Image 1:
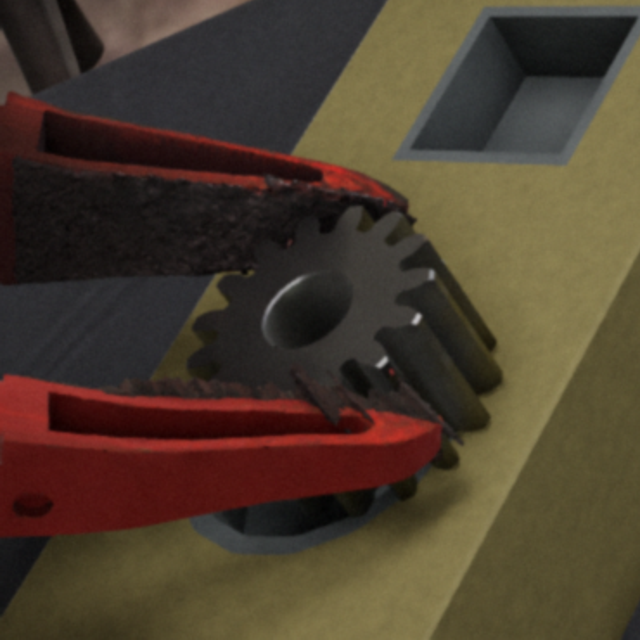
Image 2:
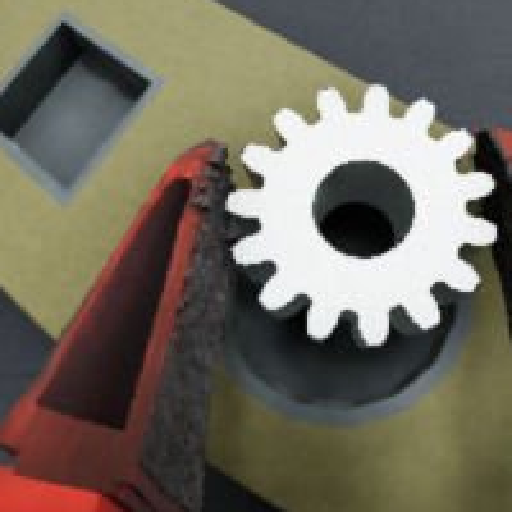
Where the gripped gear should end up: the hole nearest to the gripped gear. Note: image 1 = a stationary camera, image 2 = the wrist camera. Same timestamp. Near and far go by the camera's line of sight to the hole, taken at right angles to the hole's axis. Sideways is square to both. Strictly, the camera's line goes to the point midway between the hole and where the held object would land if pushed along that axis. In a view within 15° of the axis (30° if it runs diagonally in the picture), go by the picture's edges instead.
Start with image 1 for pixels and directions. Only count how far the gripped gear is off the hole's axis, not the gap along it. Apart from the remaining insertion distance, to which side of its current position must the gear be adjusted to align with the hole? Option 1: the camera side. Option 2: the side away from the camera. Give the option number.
2
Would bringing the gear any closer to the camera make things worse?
Yes
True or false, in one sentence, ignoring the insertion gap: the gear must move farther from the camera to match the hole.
True, it must move farther from the camera.
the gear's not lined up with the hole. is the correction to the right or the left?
to the left
